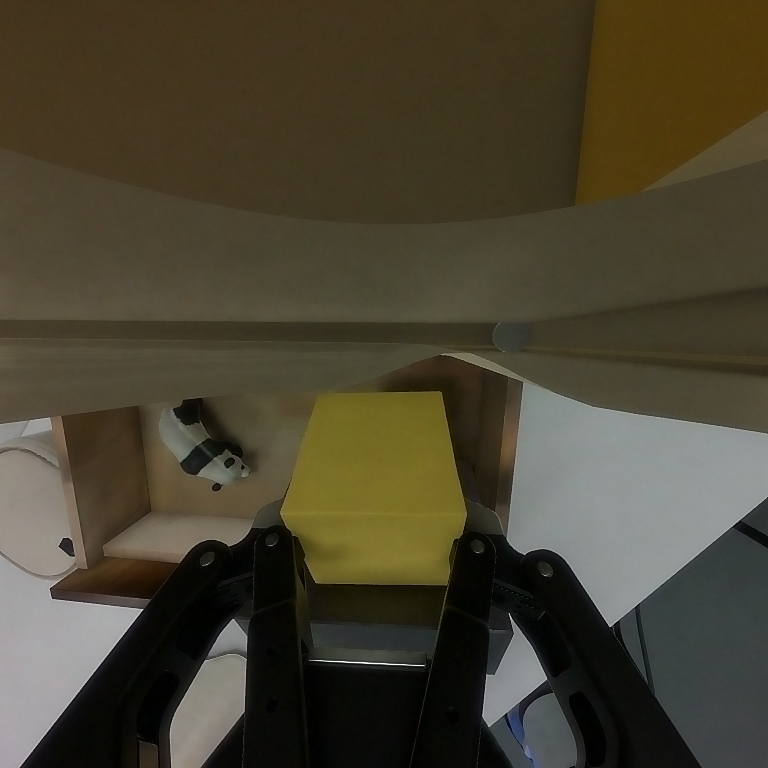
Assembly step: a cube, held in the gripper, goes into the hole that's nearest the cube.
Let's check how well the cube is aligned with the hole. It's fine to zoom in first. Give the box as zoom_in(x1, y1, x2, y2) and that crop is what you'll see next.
zoom_in(260, 400, 590, 730)
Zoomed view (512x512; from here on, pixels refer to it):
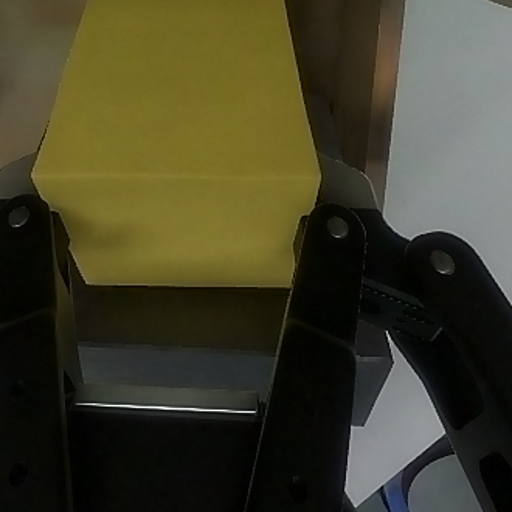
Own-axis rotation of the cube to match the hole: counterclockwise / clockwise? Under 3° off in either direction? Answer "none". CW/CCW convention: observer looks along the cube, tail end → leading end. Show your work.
Across its leading end, its midline runs from [104, 183] to [280, 183]
Matched to the hole, that would run from [105, 180] to [280, 185]
So it's rolled about 2° counterclockwise
=> none
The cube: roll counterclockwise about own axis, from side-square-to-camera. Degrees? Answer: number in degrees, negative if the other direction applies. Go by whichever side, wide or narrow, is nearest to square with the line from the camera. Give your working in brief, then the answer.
Across its leading end, its midline runs from [104, 183] to [280, 183]
Square to the camera, that would run from [103, 193] to [278, 173]
So it's rolled about 7° clockwise
=> -7
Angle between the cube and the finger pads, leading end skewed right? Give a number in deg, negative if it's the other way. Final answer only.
2
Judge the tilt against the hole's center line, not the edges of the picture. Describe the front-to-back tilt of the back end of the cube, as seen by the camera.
Leaning toward the camera
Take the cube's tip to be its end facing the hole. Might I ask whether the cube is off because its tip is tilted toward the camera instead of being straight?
No
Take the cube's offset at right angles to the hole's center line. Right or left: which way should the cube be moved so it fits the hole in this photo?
right
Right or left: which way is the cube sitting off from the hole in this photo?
left
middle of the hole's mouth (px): [199, 188]
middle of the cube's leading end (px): [191, 183]
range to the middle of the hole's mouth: 17.0 cm
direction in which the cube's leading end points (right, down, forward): [0.05, 0.79, 0.61]
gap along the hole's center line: 2.9 mm
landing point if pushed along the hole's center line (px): [192, 188]
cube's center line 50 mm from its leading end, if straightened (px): [182, 75]
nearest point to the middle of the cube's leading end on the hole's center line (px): [199, 182]
